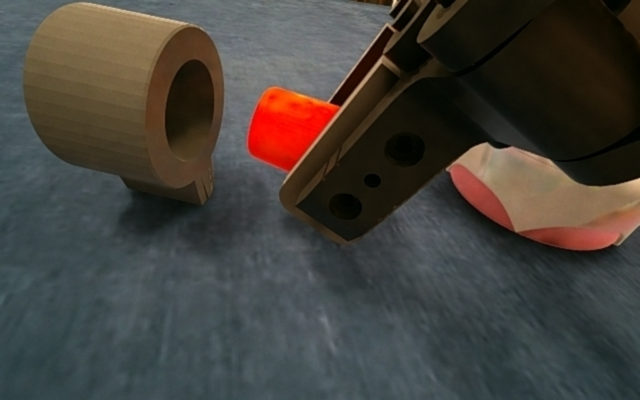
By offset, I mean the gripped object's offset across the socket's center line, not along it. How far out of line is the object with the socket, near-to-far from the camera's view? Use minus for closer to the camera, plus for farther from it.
+3 mm
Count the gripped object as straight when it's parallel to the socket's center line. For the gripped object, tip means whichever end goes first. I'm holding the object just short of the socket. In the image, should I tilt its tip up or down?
Down
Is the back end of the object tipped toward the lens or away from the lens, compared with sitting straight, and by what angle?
Away from the lens, 4°
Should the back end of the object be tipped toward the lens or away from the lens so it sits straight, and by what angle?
Toward the lens, 4°
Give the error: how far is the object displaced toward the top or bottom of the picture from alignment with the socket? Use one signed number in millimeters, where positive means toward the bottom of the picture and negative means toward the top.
-2 mm
